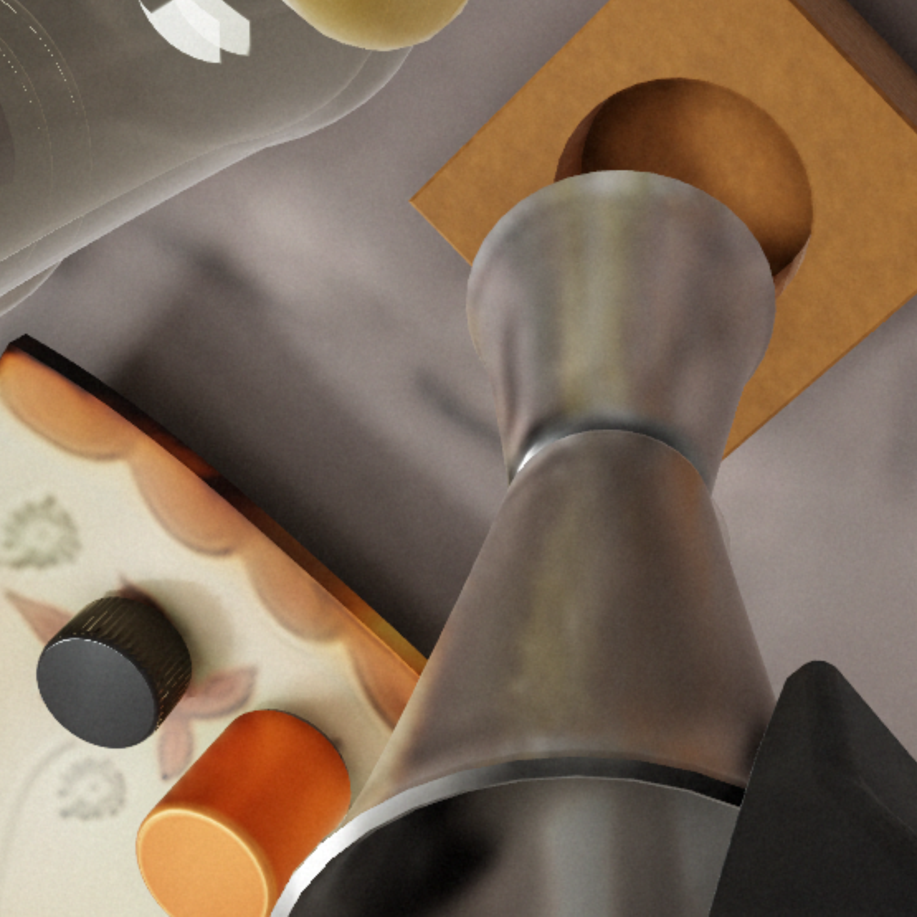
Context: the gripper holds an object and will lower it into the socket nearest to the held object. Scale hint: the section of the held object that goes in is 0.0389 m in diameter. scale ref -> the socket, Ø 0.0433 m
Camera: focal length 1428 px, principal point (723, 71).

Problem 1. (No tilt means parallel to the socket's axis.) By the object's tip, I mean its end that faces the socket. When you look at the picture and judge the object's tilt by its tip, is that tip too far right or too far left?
The tip is too far left.

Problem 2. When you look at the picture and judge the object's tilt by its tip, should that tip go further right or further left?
The tip should go further right.

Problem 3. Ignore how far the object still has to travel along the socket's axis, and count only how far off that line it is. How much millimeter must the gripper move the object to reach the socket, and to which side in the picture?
2.7 mm to the left

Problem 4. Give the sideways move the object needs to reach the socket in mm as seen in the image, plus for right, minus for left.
-2.7 mm

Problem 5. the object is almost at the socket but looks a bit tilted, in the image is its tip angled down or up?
its tip is angled up.

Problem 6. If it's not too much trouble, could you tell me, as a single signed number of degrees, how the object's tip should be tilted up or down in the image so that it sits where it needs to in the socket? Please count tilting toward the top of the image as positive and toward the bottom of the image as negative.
-12.1°

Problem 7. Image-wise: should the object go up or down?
Down
